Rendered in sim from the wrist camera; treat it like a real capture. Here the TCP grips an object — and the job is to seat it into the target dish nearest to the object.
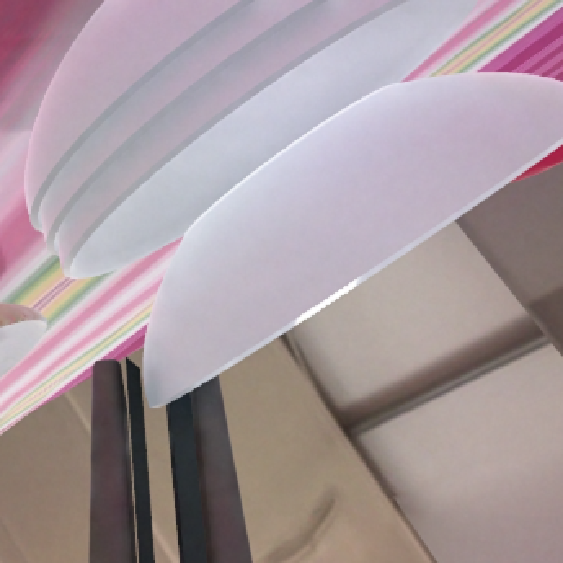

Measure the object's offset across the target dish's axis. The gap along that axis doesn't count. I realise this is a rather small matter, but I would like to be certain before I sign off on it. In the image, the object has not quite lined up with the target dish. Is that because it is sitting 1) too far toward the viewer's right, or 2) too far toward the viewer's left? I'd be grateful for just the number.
1
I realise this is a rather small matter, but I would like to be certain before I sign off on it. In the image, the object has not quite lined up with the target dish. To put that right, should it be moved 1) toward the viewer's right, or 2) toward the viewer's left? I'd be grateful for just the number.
2
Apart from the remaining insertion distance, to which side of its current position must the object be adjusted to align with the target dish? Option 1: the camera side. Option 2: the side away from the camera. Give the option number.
2
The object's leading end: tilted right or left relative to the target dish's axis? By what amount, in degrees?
1 deg left
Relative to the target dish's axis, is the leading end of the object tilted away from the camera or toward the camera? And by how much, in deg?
1 deg toward
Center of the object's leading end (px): [287, 165]
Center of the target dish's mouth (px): [267, 145]
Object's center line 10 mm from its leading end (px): [325, 217]
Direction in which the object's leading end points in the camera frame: [-0.56, -0.82, 0.11]
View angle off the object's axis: 84 deg
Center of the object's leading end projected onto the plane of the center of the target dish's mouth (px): [268, 138]
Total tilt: 1 deg
